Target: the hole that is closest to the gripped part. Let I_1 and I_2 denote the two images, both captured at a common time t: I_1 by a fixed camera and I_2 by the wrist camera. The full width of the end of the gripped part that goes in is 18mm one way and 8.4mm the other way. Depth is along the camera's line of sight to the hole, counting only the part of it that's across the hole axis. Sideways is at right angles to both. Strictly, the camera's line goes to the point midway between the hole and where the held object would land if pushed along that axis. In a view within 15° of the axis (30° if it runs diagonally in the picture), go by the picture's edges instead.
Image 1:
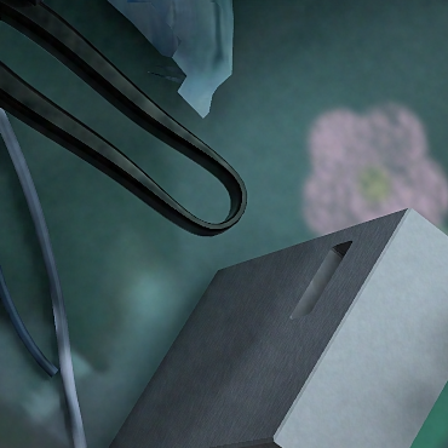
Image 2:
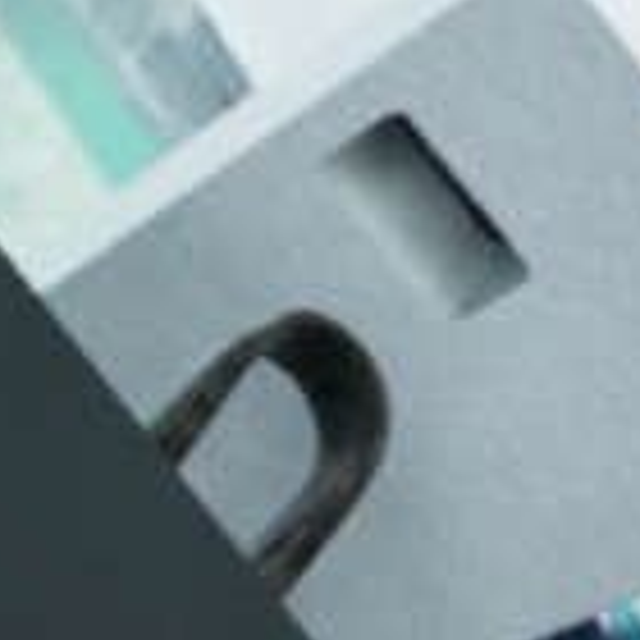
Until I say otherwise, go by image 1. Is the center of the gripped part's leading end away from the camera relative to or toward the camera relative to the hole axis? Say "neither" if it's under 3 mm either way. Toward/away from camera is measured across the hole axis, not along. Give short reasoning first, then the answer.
Image 1: leading end at (236, 220), hole at (321, 279)
Image 2: leading end at (335, 361), hole at (423, 220)
Let g be the gap along the axis, d the offset away from image 1's camera, and s the offset downward in image 1
s ≈ 0.8 mm
In image 1 it looks 23.3 mm out along the axis: 0.96 g + 0.29 d = 23.3
In image 2 it looks 0.6 mm across the axis (right is positive): -0.66 d + 0.75 s = 0.6
Solving: g = 24.3 mm, d = 0.0 mm
Answer: neither

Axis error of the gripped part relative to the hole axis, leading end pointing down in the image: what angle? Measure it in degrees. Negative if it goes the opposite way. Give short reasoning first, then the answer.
Leading end at (236, 220)
50 mm back along its center line: (59, 84)
If it were straight, that would be at (60, 87)
The difference has a component of 1.5 px up in the image
At about 4.53 px/mm, that's 1.5 / 4.53 = 0.3 mm
Its tail end leans asin(0.3 / 50) = 0° that way
Answer: 0

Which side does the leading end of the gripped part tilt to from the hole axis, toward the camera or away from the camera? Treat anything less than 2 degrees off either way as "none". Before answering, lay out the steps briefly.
If it were straight, the gripped part would be seen about 76° from end-on
It's seen about 82° from end-on
Its tail end leans 82 - 76 = 6° away from the camera, so its leading end points toward the camera
Answer: toward

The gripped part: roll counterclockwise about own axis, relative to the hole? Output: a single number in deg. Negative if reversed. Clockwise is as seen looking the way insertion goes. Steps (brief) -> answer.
Across its leading end, its midline runs from (225, 237) to (248, 204)
Matched to the hole, that would run from (225, 236) to (247, 204)
So it's rolled about 2° clockwise
Answer: -2
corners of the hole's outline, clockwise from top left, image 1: (332, 246), (354, 239), (309, 314), (287, 320)
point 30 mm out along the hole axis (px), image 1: (219, 202)
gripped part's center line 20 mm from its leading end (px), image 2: (225, 488)
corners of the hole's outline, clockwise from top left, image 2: (312, 164), (399, 106), (537, 276), (447, 327)
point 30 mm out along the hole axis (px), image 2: (309, 387)
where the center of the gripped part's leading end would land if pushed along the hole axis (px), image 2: (425, 227)
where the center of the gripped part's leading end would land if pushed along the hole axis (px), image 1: (318, 282)
